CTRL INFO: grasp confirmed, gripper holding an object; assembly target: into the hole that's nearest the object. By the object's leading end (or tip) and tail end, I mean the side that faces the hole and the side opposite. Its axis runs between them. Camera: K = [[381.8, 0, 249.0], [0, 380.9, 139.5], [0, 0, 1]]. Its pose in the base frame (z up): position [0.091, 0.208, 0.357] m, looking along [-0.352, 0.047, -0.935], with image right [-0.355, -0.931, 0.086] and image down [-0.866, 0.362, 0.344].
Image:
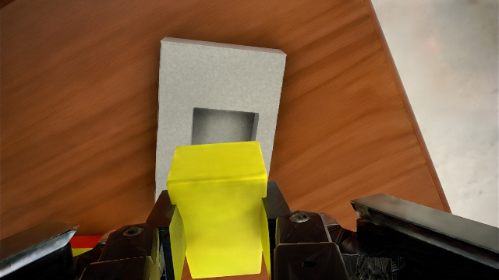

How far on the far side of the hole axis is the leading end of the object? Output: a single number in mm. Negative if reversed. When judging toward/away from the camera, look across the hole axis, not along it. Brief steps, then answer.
Leading end at [223, 212], hole at [220, 168]
Gap along the axis ≈ 53.6 mm
Pushed straight in, it lands at [220, 158]
Its miss has a component of 9.8 px nearer to the camera
Scale that way ≈ 1.77 px/mm
Offset = 9.8 / 1.77 = 5.5 mm
=> -5.5
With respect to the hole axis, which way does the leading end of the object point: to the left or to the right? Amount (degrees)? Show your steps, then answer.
Leading end at [223, 212]
20 mm back along its center line: [223, 246]
If it were straight, that would be at [224, 243]
The difference has a component of 0.7 px to the left
At about 2.98 px/mm, that's 0.7 / 2.98 = 0.2 mm
Its tail end leans asin(0.2 / 20) = 1° that way, so its leading end points to the right
=> Right, 1°
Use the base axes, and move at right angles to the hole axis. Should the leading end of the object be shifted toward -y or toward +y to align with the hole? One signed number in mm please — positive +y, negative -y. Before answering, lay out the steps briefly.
Move to the right ≈ -0.2 mm, along [-0.35, -0.94, 0.00]
Move further from the camera ≈ 5.5 mm, along [-0.94, 0.35, 0.00]
y: -0.2 × -0.94 + 5.5 × 0.35 = 2.1 mm
=> 2.1
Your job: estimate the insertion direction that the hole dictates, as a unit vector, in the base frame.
[0.00, 0.00, -1.00]
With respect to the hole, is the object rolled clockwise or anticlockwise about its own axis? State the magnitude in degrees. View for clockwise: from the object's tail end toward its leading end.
Anticlockwise, 9°
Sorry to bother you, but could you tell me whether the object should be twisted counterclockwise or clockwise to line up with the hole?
Clockwise
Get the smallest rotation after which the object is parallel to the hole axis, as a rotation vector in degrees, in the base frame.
[2, 3, 0]
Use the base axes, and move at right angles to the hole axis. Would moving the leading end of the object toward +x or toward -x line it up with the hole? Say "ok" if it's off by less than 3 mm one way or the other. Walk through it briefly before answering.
Move to the right ≈ -0.2 mm, along [-0.35, -0.94, 0.00]
Move further from the camera ≈ 5.5 mm, along [-0.94, 0.35, 0.00]
x: -0.2 × -0.35 + 5.5 × -0.94 = -5.1 mm
=> -x
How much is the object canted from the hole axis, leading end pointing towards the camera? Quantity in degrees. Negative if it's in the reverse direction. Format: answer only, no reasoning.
4
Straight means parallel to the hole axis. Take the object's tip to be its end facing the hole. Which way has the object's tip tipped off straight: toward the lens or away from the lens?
Toward the lens, by 4°.
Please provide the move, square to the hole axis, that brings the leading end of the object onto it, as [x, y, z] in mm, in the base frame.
[-5.1, 2.1, 0.0]
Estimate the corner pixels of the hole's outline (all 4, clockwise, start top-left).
[192, 106], [259, 112], [245, 221], [184, 218]
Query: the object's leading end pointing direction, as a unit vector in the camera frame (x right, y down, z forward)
[-0.07, -0.40, 0.91]
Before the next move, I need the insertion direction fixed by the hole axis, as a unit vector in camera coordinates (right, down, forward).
[-0.09, -0.34, 0.93]
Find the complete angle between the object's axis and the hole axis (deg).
4°
